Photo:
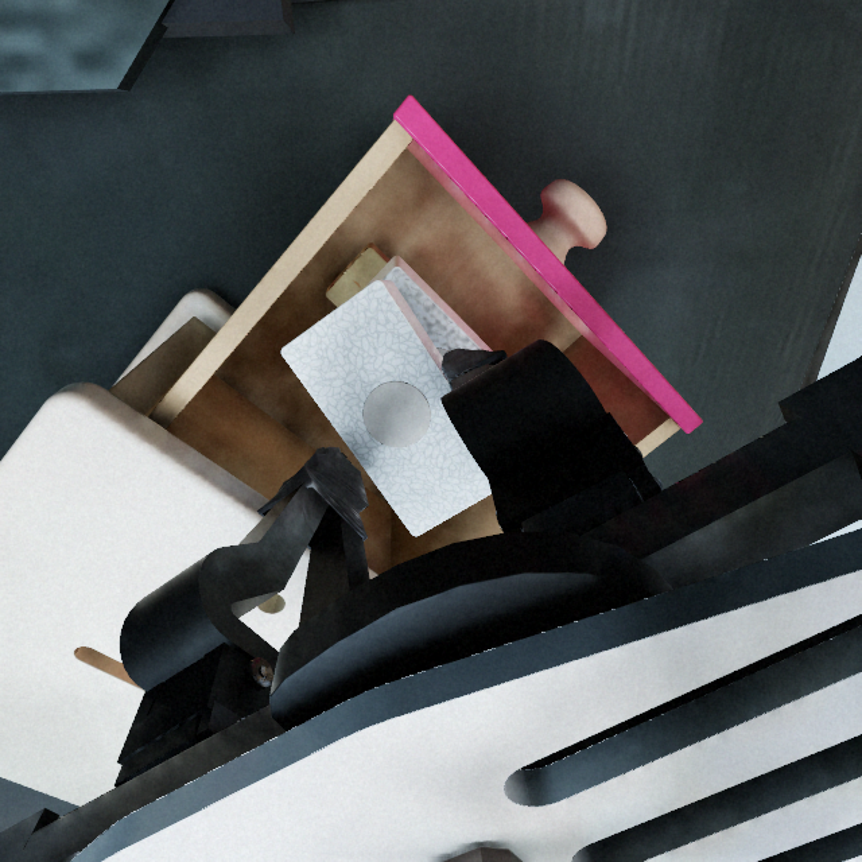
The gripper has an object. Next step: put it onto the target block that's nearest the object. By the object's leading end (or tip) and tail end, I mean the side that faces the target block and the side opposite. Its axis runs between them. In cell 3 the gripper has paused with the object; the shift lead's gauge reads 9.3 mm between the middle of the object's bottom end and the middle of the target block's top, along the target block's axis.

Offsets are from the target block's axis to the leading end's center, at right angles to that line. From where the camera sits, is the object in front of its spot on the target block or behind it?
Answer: behind

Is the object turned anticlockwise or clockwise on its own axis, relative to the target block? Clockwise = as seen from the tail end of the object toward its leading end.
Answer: clockwise

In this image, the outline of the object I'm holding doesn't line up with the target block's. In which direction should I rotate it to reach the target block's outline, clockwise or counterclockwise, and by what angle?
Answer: Counterclockwise, 11°.

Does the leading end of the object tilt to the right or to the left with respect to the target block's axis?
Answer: right

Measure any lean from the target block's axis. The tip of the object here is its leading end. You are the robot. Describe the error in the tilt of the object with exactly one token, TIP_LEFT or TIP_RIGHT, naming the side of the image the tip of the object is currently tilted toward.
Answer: TIP_RIGHT

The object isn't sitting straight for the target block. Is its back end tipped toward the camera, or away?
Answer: Toward

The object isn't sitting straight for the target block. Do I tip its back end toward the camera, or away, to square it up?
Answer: Away

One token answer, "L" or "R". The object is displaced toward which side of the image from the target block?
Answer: L

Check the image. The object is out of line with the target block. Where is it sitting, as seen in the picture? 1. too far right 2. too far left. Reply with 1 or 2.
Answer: 2
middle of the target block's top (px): (434, 377)
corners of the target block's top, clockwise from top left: (396, 263), (539, 407), (465, 470), (319, 344)
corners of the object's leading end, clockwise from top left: (300, 342), (391, 278), (509, 459), (419, 512)
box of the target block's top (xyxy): [319, 263, 539, 470]
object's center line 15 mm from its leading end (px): (400, 412)
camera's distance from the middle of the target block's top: 18.5 cm
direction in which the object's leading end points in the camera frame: [0.08, -0.26, 0.96]
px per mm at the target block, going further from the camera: 2.7
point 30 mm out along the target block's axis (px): (441, 415)
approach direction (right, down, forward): [-0.06, -0.46, 0.89]
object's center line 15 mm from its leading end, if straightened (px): (407, 422)
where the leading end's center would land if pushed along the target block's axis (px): (405, 390)
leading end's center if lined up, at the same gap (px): (436, 387)
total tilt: 15 degrees
